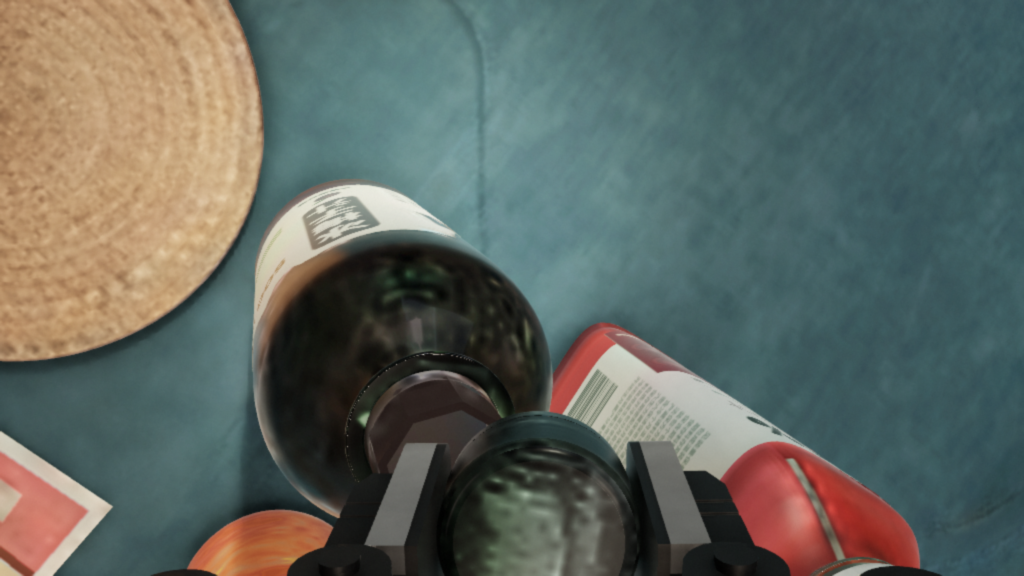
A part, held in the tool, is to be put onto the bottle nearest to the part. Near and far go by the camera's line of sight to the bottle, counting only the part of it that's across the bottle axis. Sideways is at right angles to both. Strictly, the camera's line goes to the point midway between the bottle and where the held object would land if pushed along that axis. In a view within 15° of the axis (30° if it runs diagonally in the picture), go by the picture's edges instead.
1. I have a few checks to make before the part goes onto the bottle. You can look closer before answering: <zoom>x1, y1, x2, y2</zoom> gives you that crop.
<zoom>280, 116, 740, 576</zoom>
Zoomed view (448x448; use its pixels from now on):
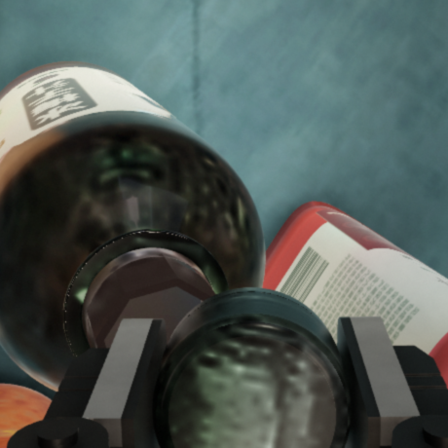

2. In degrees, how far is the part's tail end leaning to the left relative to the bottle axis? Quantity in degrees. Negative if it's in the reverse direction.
11

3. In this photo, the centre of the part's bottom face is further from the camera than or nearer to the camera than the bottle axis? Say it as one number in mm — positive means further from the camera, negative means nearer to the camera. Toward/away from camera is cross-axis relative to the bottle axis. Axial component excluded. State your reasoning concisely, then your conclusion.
Leading end at [251, 374], bottle at [165, 345]
Gap along the axis ≈ 11.2 mm
Pushed straight on, it lands at [233, 348]
Its miss has a component of 38.0 px further from the camera
Scale that way ≈ 5.29 px/mm
Offset = 38.0 / 5.29 = 7.2 mm
So: 7.2

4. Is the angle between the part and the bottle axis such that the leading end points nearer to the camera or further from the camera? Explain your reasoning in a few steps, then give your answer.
Leading end at [251, 374]
10 mm back along its center line: [251, 395]
If it were straight, that would be at [269, 400]
The difference has a component of 11.9 px nearer to the camera
At about 5.85 px/mm, that's 11.9 / 5.85 = 2.0 mm
Its tail end leans asin(2.0 / 10) = 12° that way, so its leading end points further from the camera
So: further

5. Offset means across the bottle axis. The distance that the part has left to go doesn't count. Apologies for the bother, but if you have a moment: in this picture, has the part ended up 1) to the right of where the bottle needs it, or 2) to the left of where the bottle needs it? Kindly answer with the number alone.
1

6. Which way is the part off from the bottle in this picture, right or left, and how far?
Right, 9.9 mm

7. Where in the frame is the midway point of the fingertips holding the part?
[252, 389]

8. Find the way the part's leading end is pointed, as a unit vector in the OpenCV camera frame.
[0.02, -0.11, 0.99]

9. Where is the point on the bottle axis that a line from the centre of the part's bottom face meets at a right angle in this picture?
[178, 371]

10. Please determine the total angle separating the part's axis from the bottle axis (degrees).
16°
